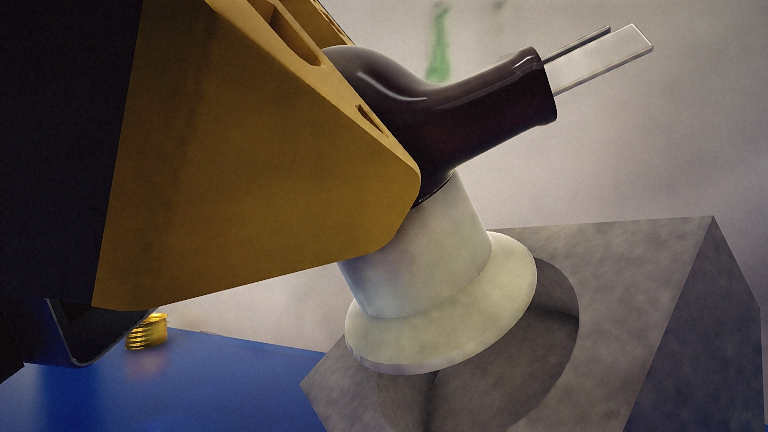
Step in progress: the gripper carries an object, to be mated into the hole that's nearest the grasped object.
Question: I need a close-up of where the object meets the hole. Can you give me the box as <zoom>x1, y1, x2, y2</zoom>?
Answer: <zoom>300, 32, 700, 432</zoom>
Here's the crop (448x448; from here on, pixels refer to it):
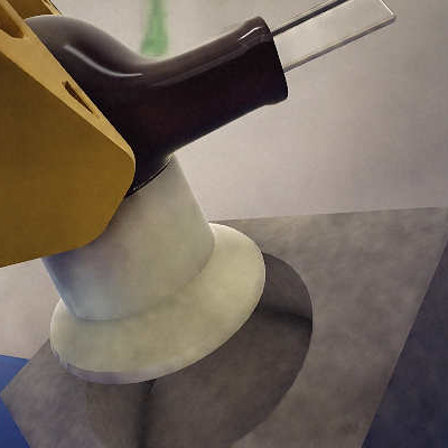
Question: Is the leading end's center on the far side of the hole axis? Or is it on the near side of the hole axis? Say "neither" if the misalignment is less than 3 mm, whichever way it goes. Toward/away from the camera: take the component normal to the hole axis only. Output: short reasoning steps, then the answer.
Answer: Leading end at x=150, y=292, hole at x=182, y=335
Gap along the axis ≈ 6.4 mm
Pushed straight in, it lands at x=167, y=312
Its miss has a component of 27.6 px to the far side
Scale that way ≈ 2.83 px/mm
Offset = 27.6 / 2.83 = 9.8 mm
Answer: Far side
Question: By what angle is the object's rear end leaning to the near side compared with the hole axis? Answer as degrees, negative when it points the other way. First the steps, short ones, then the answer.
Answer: Leading end at x=150, y=292
20 mm back along its center line: x=112, y=217
If it were straight, that would be at x=95, y=226
The difference has a component of 2.0 px to the near side
At about 1.38 px/mm, that's 2.0 / 1.38 = 1.4 mm
Its rear end leans asin(1.4 / 20) = 4° that way, so its leading end points to the far side
Answer: +4
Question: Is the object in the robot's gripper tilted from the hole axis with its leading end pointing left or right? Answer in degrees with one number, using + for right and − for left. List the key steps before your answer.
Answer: Leading end at x=150, y=292
20 mm back along its center line: x=112, y=217
If it were straight, that would be at x=95, y=226
The difference has a component of 18.1 px right
At about 4.8 px/mm, that's 18.1 / 4.8 = 3.8 mm
Its rear end leans asin(3.8 / 20) = 11° that way, so its leading end points left
Answer: -11
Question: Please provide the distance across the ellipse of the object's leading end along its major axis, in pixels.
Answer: 229 px
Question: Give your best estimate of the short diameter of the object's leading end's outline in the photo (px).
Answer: 133 px
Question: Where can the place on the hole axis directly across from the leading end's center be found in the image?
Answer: x=164, y=313
